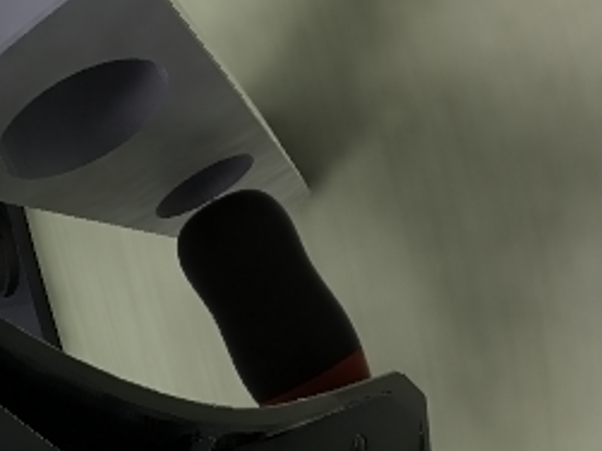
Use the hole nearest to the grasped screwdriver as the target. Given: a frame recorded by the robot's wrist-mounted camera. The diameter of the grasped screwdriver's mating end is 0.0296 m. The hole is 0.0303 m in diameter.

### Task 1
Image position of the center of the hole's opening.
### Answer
(205, 187)
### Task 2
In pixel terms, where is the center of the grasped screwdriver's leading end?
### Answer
(214, 205)
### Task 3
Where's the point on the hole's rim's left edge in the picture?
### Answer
(156, 216)
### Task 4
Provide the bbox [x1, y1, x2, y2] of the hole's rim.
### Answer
[155, 154, 253, 218]
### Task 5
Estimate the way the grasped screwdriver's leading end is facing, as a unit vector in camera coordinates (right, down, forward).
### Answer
[-0.48, -0.86, 0.19]
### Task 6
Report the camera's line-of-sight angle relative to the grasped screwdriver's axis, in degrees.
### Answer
76°
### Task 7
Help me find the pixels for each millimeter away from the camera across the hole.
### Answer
1.0
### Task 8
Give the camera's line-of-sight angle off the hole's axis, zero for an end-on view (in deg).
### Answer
74°
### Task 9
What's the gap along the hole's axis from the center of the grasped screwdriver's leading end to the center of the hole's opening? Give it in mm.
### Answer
7.8 mm
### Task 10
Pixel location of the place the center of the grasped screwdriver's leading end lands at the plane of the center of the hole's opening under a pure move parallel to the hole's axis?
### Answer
(199, 180)
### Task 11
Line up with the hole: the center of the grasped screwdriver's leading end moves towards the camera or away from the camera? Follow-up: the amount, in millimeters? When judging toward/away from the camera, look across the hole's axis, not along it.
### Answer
Unclear from this view: probably between 5.0 mm away and 16.0 mm away. I'd look again from closer, or from another side.
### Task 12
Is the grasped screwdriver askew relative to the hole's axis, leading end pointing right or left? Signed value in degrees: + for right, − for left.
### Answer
1
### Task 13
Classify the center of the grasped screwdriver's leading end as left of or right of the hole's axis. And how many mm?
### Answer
Left, 0.4 mm
